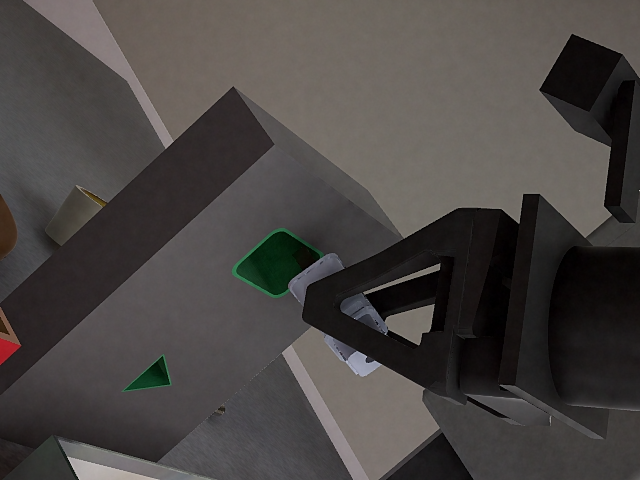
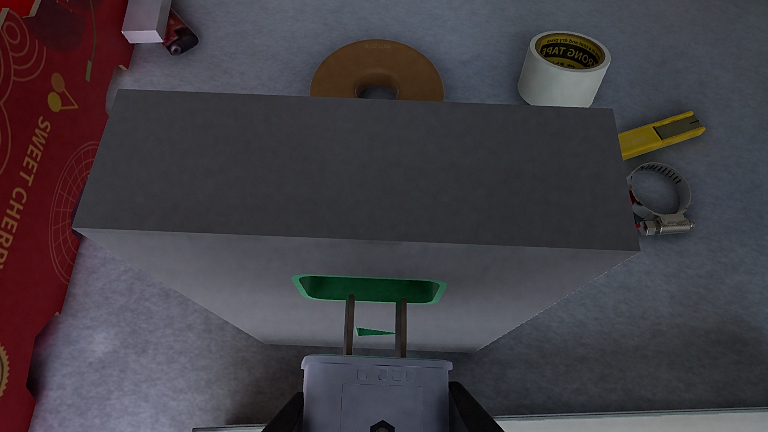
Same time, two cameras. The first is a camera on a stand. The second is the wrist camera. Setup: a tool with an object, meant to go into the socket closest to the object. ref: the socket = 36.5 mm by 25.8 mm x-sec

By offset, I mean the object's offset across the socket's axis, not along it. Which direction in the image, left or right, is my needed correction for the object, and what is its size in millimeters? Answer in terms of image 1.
Left, 9.8 mm

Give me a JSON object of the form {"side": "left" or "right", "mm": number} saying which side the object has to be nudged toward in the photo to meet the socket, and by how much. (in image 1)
{"side": "left", "mm": 9.8}

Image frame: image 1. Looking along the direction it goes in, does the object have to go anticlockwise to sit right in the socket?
Yes

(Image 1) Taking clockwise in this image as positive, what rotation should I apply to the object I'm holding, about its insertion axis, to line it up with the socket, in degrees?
-11°
